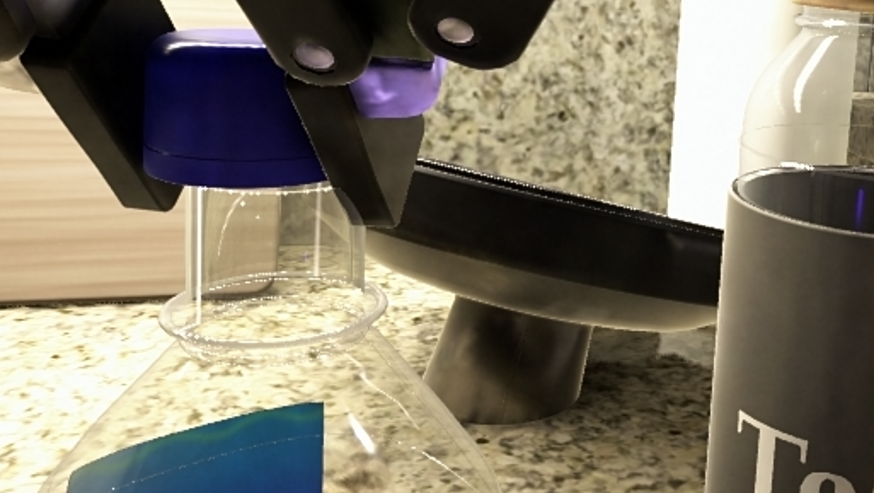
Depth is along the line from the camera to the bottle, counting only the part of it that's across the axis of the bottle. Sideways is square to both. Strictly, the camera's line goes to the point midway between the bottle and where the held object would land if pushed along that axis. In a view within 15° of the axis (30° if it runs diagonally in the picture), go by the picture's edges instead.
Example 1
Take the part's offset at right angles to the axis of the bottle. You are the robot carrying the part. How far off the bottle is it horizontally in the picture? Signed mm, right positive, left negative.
-3.1 mm
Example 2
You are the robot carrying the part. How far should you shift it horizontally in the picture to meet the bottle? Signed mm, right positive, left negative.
+3.1 mm
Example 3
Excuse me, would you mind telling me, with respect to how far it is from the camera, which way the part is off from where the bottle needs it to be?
Too far from the camera
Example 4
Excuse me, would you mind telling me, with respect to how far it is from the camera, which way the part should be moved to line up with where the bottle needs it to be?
Nearer the camera
